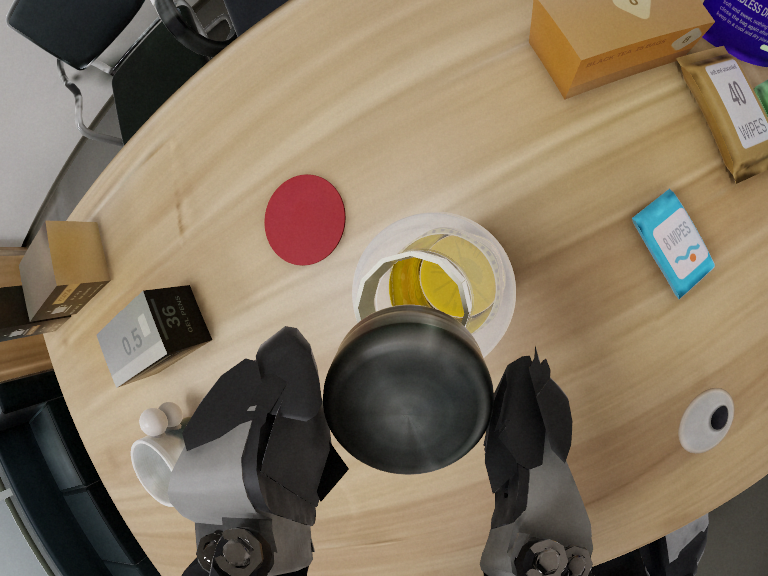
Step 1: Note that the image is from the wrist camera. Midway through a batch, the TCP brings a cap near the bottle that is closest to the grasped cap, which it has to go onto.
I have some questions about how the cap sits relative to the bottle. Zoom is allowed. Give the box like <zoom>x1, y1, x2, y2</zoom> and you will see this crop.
<zoom>220, 210, 570, 560</zoom>
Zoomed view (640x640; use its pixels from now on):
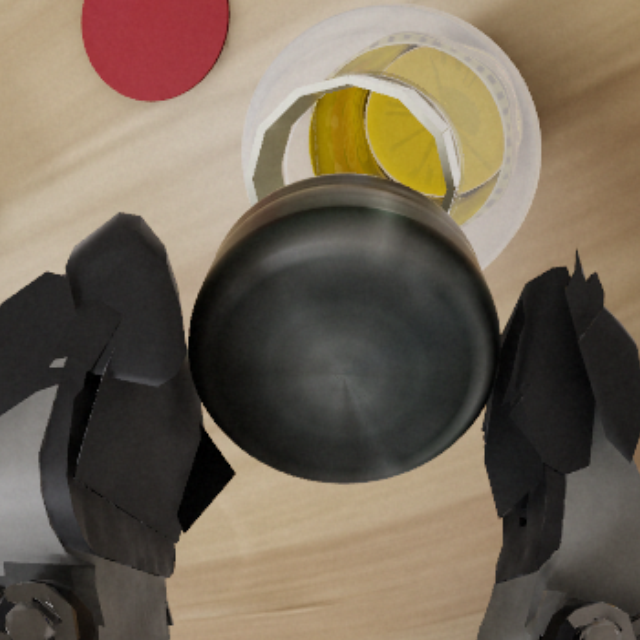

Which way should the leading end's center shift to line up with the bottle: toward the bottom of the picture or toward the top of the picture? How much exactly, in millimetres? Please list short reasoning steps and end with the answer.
Leading end at [345, 305], bottle at [346, 183]
Gap along the axis ≈ 13.4 mm
Pushed straight on, it lands at [362, 280]
Its miss has a component of 96.1 px toward the bottom of the picture
Scale that way ≈ 5.87 px/mm
Offset = 96.1 / 5.87 = 16.4 mm
Answer: Up, 16.4 mm

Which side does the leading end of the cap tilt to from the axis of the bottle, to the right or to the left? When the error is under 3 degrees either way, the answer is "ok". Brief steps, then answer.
Leading end at [345, 305]
10 mm back along its center line: [344, 337]
If it were straight, that would be at [329, 327]
The difference has a component of 14.7 px to the right
At about 7.17 px/mm, that's 14.7 / 7.17 = 2.1 mm
Its back end leans asin(2.1 / 10) = 12° that way, so its leading end points to the left
Answer: Left

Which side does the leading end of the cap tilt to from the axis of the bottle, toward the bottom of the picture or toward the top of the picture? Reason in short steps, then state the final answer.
Leading end at [345, 305]
10 mm back along its center line: [344, 337]
If it were straight, that would be at [329, 327]
The difference has a component of 8.9 px toward the bottom of the picture
At about 6.78 px/mm, that's 8.9 / 6.78 = 1.3 mm
Its back end leans asin(1.3 / 10) = 7° that way, so its leading end points toward the top of the picture
Answer: Up
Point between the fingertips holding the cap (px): [351, 280]
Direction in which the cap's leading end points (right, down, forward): [0.07, -0.22, 0.97]
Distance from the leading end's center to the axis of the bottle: 16.6 mm
